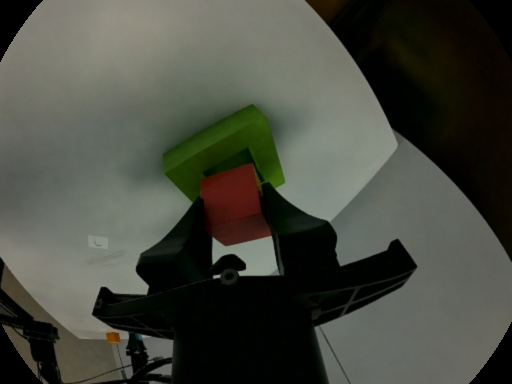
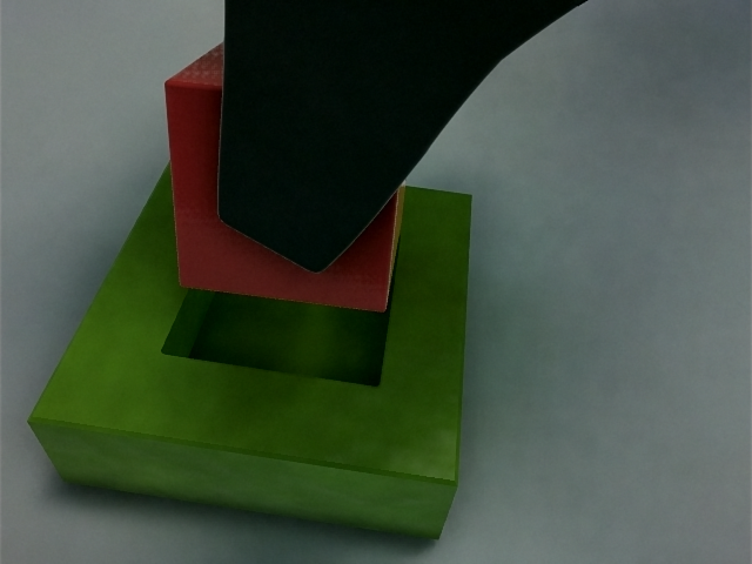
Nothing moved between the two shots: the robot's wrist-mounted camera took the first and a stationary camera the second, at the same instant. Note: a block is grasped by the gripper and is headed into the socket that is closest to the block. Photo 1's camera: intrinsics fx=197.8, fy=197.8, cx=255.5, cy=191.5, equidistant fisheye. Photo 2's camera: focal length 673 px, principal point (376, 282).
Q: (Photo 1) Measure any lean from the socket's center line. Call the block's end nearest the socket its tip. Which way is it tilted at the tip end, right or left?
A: right
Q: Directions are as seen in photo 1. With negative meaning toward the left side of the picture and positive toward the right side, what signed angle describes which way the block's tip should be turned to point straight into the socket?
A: -15.9°
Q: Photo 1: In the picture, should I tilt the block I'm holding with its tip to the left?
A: Yes
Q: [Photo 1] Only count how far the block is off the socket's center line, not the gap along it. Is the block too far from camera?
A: No
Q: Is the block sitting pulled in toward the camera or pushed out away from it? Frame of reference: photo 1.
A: Pulled in toward the camera, 1.9 mm.
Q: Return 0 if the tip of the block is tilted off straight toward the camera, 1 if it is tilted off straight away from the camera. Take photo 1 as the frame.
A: 0
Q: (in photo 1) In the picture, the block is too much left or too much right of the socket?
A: Too much left
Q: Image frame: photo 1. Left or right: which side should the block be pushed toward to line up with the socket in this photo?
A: right
